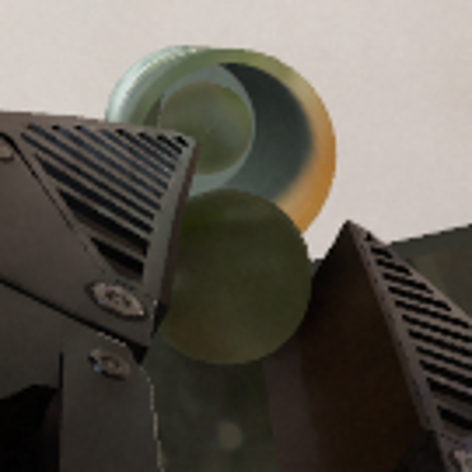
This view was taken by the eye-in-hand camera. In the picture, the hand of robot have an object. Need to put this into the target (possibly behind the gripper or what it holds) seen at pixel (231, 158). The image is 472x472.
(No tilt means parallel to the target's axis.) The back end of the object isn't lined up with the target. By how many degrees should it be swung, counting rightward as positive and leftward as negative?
+16°
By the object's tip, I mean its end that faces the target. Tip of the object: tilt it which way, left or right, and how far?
16° to the left
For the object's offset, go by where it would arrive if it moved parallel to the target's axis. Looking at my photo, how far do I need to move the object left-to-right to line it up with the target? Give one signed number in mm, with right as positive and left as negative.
+4.2 mm
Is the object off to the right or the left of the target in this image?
The left
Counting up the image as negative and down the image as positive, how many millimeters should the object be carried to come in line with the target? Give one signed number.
-15.0 mm
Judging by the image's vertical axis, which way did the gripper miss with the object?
Down
